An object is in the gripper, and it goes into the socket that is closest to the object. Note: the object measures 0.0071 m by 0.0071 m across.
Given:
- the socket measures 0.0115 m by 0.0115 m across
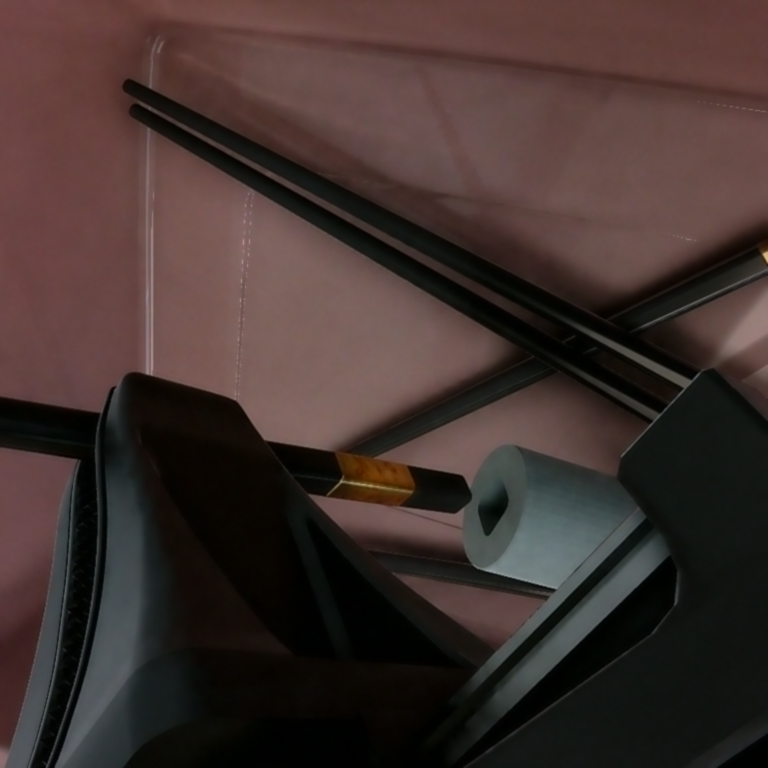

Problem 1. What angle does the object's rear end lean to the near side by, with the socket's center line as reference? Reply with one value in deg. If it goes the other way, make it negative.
24
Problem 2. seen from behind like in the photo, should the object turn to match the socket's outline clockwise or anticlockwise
anticlockwise
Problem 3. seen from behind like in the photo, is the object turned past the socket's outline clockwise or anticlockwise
clockwise
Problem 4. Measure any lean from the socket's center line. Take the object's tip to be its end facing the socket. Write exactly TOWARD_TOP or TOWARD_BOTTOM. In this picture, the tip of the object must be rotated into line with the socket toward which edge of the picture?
TOWARD_BOTTOM
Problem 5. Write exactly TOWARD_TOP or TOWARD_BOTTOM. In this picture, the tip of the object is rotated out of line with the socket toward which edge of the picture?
TOWARD_TOP
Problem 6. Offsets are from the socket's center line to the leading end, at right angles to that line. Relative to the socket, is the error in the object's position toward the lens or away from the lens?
Toward the lens
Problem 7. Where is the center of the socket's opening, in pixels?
[492, 505]
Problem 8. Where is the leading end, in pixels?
[458, 494]
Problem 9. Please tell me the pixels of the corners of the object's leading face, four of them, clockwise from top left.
[442, 490], [463, 472], [476, 498], [454, 517]
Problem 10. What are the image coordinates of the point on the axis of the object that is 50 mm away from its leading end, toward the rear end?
[273, 465]
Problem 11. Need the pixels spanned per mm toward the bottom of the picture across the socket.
4.5
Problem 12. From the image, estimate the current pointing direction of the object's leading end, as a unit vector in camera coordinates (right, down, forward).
[0.72, 0.19, 0.67]
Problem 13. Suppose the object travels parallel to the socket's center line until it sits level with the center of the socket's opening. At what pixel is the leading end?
[499, 506]
